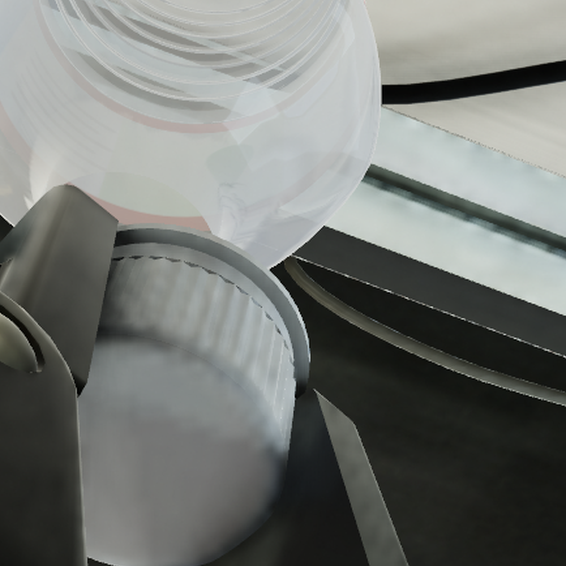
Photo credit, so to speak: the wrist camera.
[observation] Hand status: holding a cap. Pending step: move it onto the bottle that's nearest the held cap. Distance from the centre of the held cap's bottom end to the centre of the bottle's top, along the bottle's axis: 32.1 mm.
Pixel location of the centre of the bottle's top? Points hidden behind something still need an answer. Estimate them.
[134, 205]

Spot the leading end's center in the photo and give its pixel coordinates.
[166, 346]

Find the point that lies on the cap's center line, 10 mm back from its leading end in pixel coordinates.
[145, 412]

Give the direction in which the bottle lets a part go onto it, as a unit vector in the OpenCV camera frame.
[0.09, -0.45, 0.89]

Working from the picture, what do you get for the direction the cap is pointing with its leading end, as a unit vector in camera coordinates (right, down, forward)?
[0.17, -0.42, 0.89]

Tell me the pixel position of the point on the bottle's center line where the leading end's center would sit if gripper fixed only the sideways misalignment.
[92, 367]

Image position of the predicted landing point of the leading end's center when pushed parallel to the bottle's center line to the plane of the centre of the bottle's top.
[193, 186]

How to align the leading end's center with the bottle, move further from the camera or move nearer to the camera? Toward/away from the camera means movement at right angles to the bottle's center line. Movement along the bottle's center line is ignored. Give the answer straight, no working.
Further

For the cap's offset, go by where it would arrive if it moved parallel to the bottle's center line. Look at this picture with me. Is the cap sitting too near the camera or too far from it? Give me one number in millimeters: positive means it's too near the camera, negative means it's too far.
+4.4 mm

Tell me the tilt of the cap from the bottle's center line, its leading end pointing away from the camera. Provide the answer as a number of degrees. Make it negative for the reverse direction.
1.0

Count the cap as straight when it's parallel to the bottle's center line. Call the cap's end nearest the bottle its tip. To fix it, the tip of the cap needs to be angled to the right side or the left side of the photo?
It needs to be angled to the left side.
